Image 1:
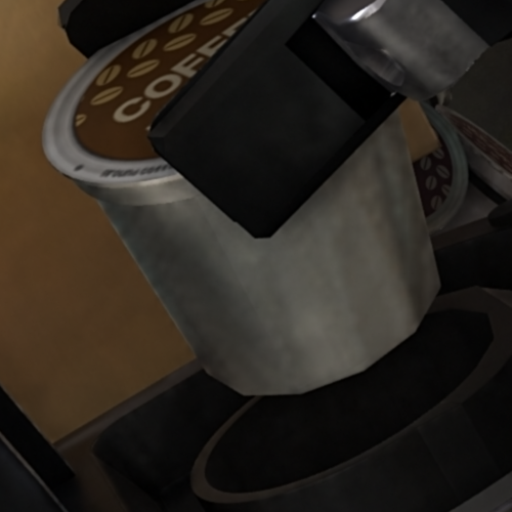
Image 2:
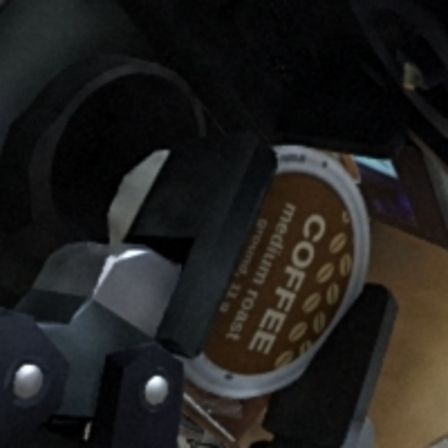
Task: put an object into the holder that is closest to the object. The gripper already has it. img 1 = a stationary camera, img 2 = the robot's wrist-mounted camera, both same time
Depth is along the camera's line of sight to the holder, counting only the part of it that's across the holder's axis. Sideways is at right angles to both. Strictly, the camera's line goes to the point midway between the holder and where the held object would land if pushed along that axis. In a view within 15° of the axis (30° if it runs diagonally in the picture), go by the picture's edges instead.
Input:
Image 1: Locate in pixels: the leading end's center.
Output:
[322, 317]

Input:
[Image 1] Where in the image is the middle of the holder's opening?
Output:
[348, 401]

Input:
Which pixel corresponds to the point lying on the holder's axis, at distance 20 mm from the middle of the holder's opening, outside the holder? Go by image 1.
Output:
[281, 283]

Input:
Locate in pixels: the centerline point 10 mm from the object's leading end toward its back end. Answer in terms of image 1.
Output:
[298, 263]

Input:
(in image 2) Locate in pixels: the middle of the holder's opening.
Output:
[130, 164]

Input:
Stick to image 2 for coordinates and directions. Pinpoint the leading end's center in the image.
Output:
[172, 219]

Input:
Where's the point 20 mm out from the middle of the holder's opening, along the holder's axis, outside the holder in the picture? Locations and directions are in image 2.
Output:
[183, 191]

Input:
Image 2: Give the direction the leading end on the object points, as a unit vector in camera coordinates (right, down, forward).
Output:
[-0.53, -0.20, 0.82]

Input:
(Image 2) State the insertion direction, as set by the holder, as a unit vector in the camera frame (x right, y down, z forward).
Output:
[-0.70, -0.31, 0.65]

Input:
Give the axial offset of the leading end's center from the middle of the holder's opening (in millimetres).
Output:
7.8 mm

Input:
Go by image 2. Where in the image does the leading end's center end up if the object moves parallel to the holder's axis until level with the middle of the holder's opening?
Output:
[153, 209]

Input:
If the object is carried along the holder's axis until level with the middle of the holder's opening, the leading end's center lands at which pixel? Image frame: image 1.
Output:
[347, 361]

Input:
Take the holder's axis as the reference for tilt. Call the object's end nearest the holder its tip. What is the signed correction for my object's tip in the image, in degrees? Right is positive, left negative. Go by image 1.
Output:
4°

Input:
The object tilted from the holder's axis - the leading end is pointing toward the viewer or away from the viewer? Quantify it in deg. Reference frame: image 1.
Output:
away, 15°

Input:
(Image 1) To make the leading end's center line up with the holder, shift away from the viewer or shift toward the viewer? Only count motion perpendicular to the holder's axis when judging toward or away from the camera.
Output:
toward
